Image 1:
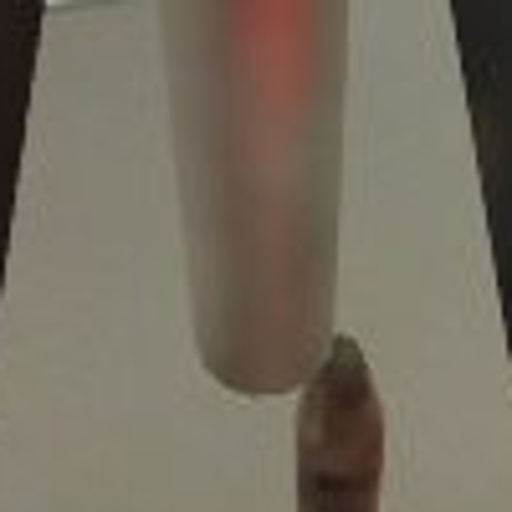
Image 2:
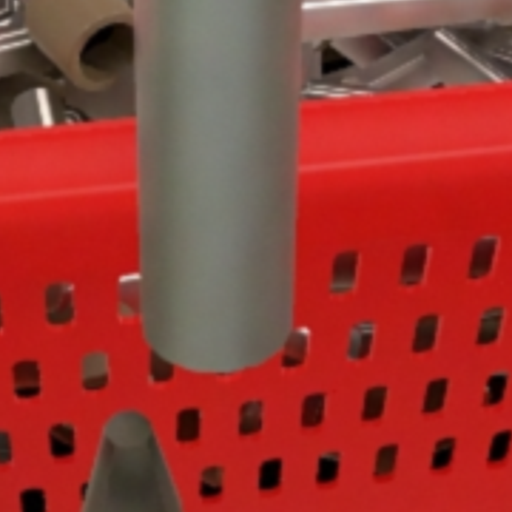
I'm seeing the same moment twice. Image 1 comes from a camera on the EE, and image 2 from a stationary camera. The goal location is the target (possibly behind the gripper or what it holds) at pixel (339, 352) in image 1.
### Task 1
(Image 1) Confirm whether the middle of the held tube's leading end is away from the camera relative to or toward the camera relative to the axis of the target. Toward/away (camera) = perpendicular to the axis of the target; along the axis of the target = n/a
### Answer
toward
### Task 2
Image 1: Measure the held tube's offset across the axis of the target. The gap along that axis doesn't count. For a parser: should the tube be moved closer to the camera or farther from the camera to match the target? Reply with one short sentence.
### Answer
It should be moved farther from the camera.
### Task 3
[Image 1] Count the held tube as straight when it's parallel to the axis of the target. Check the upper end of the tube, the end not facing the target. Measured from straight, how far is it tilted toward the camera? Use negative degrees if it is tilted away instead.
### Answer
8°
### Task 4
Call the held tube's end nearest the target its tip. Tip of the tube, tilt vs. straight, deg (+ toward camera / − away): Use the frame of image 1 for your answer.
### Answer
-8°
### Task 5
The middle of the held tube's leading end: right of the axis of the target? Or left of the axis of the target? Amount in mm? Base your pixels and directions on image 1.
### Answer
left, 6.7 mm
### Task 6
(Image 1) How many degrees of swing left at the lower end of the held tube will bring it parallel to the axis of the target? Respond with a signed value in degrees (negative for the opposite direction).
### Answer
-1
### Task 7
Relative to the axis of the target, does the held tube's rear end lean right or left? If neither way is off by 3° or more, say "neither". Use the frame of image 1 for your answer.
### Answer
neither
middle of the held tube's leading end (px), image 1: (264, 334)
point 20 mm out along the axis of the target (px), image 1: (339, 227)
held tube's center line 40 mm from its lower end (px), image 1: (255, 83)
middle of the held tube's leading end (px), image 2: (216, 322)
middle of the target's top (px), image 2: (129, 428)
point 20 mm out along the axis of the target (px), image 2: (122, 262)
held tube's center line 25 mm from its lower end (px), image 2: (217, 63)
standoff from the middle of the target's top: 9.7 mm
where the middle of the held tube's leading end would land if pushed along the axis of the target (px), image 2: (216, 399)
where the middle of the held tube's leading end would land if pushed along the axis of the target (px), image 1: (267, 390)
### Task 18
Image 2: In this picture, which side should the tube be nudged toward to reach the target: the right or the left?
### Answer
It should be nudged toward the left.
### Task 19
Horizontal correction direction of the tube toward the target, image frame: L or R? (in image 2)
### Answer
L
